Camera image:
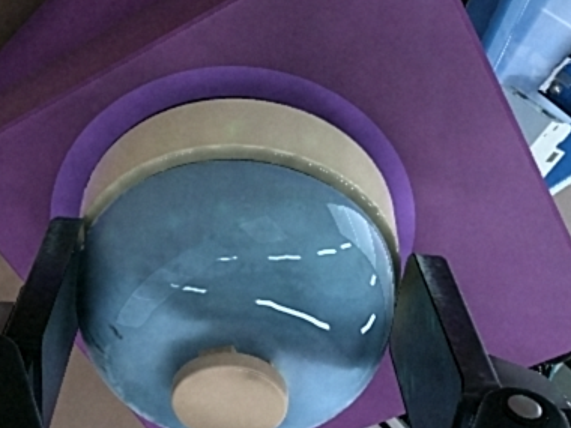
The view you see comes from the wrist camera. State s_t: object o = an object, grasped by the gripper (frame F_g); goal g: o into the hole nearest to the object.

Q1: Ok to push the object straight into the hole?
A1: No. Tilt the object's tail end 7 degrees towards the camera, pivoting on its leading end. Move the object 1.1 mm left and 4.4 mm away from the camera. Then guide it straight in.
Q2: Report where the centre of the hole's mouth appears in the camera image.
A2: x=230, y=235
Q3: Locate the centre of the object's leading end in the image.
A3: x=235, y=230
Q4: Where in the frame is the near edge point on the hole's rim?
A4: x=229, y=95
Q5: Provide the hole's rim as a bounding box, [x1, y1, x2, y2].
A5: [79, 96, 383, 352]
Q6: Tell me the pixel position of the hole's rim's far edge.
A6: x=231, y=352
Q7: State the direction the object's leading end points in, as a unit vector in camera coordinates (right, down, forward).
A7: [0.07, -0.55, 0.83]
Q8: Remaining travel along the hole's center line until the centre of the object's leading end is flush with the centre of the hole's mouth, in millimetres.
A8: 4.9 mm
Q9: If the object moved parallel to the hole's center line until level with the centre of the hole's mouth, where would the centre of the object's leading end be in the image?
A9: x=235, y=218
